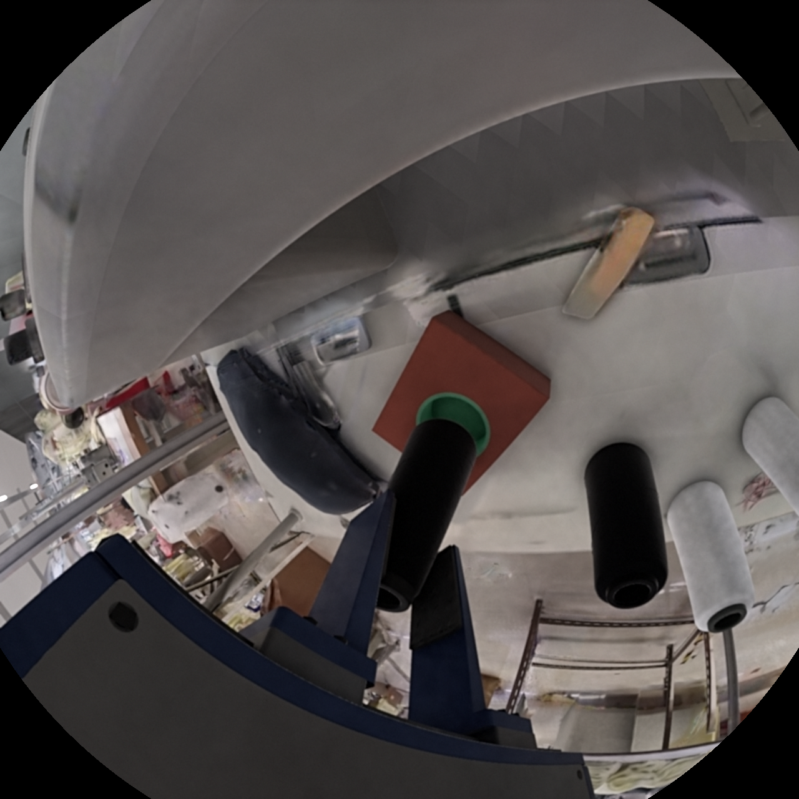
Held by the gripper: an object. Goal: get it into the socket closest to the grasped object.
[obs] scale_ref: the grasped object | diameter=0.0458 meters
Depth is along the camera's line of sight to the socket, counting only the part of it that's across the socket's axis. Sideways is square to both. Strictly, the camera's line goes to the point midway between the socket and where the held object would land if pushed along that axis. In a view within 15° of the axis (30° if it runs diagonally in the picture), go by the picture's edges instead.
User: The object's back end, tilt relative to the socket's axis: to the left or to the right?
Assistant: right

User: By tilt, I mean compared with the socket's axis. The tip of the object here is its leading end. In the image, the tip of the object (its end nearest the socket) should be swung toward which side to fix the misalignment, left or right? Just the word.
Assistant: right

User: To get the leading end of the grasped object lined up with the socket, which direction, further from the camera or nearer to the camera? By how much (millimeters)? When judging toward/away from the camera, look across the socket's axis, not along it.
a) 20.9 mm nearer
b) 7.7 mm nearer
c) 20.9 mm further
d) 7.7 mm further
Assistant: b

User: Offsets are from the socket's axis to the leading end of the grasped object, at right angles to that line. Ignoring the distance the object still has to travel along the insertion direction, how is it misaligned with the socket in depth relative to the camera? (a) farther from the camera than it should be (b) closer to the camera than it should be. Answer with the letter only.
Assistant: a
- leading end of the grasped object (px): (443, 445)
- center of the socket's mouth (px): (452, 429)
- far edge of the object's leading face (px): (429, 466)
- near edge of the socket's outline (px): (469, 402)
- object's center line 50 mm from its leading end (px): (422, 496)
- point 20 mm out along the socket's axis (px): (442, 444)
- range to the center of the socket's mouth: 21.9 cm
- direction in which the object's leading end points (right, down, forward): [0.34, -0.44, 0.83]
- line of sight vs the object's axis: 37°
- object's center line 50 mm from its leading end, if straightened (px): (412, 491)
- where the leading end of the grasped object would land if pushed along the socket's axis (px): (448, 438)
